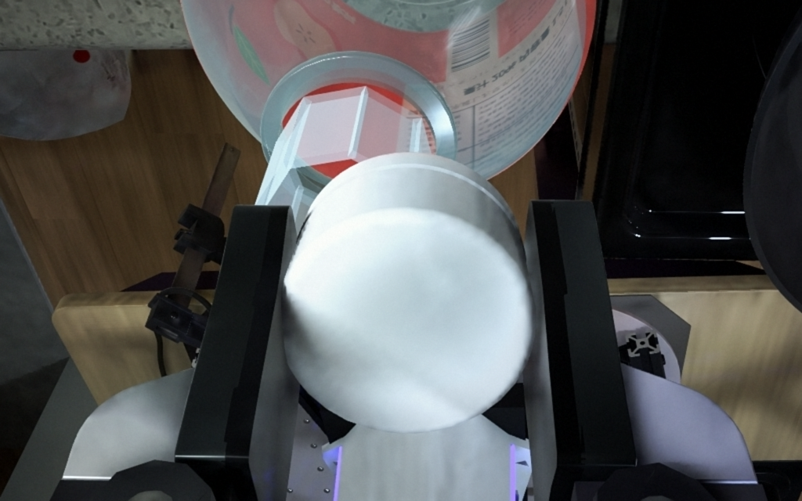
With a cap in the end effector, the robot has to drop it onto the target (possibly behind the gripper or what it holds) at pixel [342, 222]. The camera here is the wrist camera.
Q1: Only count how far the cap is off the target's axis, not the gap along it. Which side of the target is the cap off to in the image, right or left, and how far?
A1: Right, 10 mm
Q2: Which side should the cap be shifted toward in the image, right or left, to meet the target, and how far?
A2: Left, 10 mm
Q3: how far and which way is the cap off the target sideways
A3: 10 mm right
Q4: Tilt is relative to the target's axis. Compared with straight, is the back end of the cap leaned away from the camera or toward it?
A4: Toward the camera
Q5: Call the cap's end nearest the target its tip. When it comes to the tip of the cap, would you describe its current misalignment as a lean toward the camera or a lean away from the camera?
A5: Away
